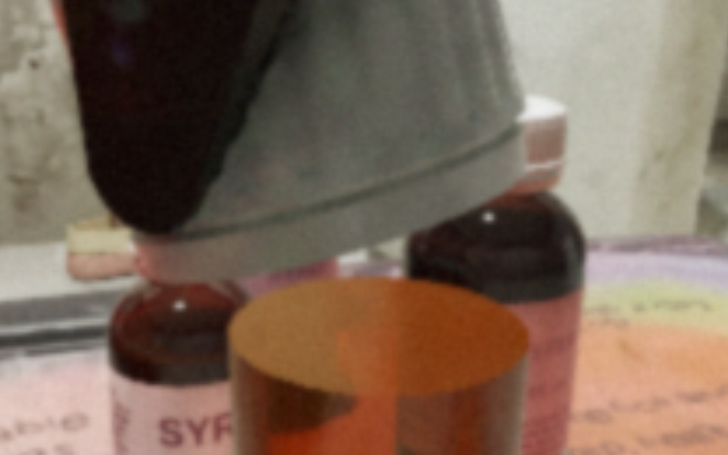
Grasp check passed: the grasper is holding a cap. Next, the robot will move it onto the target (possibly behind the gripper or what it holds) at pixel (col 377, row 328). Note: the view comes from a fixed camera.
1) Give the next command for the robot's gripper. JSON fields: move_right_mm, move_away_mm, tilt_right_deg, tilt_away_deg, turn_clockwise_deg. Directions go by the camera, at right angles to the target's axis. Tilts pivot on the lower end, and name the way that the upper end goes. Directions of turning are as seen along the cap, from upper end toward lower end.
{"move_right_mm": 3.6, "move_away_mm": -1.7, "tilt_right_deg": 16, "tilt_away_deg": -7, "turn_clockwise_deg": 0}
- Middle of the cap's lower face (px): [334, 219]
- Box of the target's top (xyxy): [226, 276, 530, 397]
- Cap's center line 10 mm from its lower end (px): [299, 96]
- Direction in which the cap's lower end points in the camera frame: [0.28, 0.93, 0.24]
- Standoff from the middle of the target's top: 8.6 mm
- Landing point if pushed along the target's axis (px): [332, 319]
